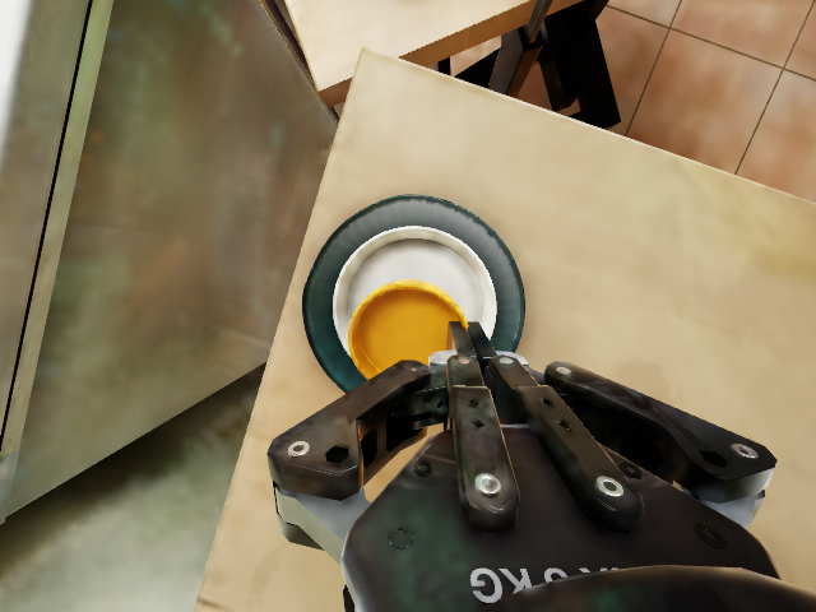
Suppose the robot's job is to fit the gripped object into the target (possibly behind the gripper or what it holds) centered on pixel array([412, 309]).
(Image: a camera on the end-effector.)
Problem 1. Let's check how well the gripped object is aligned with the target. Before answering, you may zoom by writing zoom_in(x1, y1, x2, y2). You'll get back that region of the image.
zoom_in(210, 150, 580, 520)
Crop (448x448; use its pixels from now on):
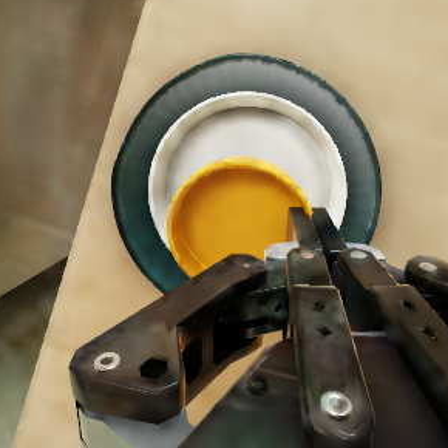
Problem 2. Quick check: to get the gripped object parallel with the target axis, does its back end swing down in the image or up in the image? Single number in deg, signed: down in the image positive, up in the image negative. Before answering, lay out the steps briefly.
Leading end at (241, 221)
10 mm back along its center line: (240, 232)
If it were straight, that would be at (240, 226)
The difference has a component of 5.3 px down in the image
At about 2.44 px/mm, that's 5.3 / 2.44 = 2.2 mm
Its back end leans asin(2.2 / 10) = 13° that way, so its leading end points up in the image
Final answer: -13
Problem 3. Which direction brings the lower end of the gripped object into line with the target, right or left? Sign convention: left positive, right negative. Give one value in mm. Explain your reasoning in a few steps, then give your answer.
Leading end at (241, 221), target at (245, 193)
Gap along the axis ≈ 23.0 mm
Pushed straight in, it lands at (243, 212)
Its miss has a component of 1.4 px left
Scale that way ≈ 2.08 px/mm
Offset = 1.4 / 2.08 = 0.7 mm
Final answer: -0.7
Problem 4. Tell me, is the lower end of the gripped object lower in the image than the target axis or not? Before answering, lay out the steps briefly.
Leading end at (241, 221), target at (245, 193)
Gap along the axis ≈ 23.0 mm
Pushed straight in, it lands at (243, 212)
Its miss has a component of 19.0 px down in the image
Scale that way ≈ 2.06 px/mm
Offset = 19.0 / 2.06 = 9.2 mm
Final answer: Yes
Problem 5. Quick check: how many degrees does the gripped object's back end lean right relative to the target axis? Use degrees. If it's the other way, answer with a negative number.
-2
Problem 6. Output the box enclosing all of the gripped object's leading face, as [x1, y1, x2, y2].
[174, 155, 311, 281]
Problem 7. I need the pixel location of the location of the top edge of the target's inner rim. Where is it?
(245, 97)
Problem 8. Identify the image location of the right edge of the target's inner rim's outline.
(340, 193)
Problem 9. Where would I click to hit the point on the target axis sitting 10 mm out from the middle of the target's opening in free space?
(244, 196)
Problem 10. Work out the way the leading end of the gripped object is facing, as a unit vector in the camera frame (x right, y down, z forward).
[0.08, -0.33, 0.94]
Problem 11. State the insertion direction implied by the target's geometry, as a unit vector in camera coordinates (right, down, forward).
[0.05, -0.12, 0.99]
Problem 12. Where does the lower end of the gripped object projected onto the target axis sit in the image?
(243, 200)
